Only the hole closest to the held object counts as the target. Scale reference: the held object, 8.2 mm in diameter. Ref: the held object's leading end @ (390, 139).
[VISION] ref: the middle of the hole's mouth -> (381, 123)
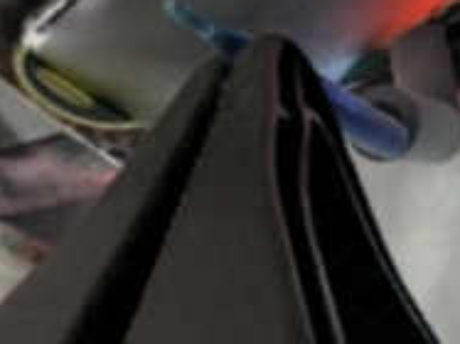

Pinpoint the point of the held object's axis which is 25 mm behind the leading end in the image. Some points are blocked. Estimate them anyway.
(352, 117)

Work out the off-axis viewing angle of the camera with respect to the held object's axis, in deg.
19

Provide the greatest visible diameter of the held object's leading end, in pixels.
38

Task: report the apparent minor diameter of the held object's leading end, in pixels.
35

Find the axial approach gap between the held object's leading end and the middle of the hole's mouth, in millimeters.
1.7

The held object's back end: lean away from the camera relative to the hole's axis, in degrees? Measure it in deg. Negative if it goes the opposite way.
-1

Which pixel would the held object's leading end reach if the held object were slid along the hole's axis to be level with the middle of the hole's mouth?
(392, 140)

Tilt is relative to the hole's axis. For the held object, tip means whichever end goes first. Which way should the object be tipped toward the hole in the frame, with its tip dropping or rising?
rising

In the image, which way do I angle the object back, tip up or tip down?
Tip up

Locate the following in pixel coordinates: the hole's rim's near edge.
(402, 127)

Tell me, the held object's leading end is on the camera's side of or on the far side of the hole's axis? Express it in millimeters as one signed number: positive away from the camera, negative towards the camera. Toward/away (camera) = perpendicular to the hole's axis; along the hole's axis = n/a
-3.3

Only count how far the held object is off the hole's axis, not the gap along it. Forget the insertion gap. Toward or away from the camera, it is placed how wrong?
Too much toward the camera

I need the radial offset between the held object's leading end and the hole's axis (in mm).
4.6
